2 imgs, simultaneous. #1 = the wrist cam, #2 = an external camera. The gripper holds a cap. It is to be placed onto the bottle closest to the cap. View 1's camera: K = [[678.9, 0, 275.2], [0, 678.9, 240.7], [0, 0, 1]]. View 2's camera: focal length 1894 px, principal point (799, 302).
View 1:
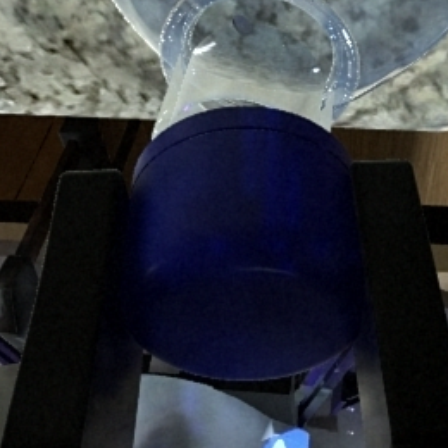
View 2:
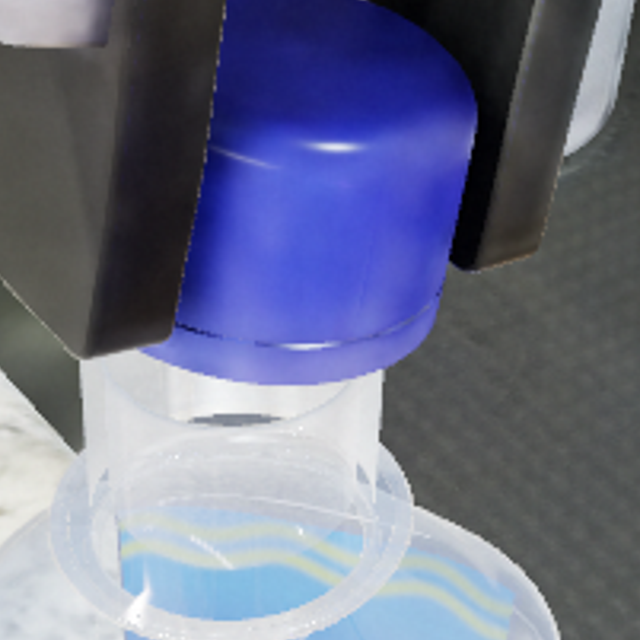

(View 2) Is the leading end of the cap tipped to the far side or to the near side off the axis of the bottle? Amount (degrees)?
near side, 5 degrees
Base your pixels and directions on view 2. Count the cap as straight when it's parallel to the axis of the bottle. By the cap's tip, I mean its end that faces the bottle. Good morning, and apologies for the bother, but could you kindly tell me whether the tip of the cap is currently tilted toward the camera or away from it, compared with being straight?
Toward
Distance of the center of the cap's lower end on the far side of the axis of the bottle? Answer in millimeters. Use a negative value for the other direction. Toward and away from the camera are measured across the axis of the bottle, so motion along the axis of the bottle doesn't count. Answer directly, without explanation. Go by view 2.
+0.9
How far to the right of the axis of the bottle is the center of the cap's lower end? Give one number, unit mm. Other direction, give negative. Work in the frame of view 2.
+1.8
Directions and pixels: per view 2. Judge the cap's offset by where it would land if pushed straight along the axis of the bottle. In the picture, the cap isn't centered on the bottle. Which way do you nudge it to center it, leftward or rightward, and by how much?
Leftward, 1.8 mm
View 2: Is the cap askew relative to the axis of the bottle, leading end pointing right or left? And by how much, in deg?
left, 7 degrees
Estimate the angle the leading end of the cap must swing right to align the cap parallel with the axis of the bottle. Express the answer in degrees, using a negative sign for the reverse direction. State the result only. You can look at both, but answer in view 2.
+7
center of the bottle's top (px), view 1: (238, 158)
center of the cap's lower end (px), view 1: (246, 191)
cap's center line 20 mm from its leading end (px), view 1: (247, 314)
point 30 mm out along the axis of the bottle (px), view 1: (198, 340)
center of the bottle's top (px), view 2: (235, 340)
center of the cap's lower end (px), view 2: (256, 278)
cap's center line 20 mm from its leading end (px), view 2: (292, 72)
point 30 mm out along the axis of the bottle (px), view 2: (235, 43)
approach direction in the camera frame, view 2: [-0.18, 0.77, 0.61]
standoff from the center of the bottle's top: 6.2 mm
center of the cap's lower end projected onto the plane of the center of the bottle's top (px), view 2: (256, 333)
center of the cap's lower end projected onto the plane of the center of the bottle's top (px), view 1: (252, 160)
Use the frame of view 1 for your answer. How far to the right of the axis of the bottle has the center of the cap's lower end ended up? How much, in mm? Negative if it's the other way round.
+2.0
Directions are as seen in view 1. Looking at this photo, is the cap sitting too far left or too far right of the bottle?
It's sitting too far right.
